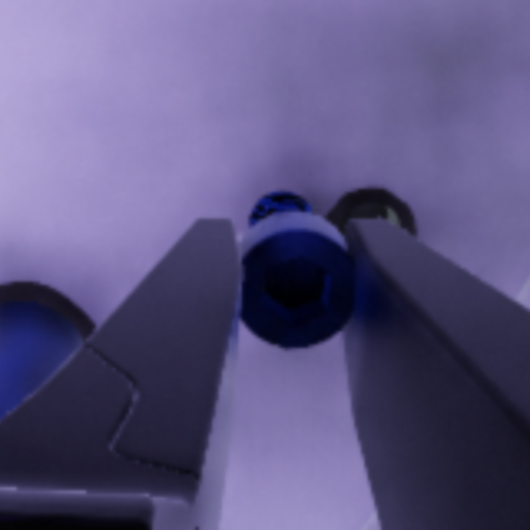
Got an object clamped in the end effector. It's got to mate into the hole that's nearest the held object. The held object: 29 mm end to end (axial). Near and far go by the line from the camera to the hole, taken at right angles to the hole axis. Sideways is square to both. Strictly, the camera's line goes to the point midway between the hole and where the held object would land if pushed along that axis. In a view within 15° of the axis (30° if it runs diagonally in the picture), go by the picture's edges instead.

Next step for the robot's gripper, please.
Tilt the object's rear end 3° right, pivoting on its leading end. Move the object 9.1 mm right and 8.4 mm to the far side. Then guide it straight in.
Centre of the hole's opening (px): (369, 235)
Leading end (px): (281, 221)
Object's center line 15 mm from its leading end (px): (287, 254)
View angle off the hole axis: 18°
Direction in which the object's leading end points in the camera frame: [0.10, -0.10, 0.99]
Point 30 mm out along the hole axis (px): (420, 309)
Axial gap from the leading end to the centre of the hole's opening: 3.0 mm
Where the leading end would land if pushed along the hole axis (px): (279, 215)
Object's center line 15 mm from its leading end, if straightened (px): (294, 253)
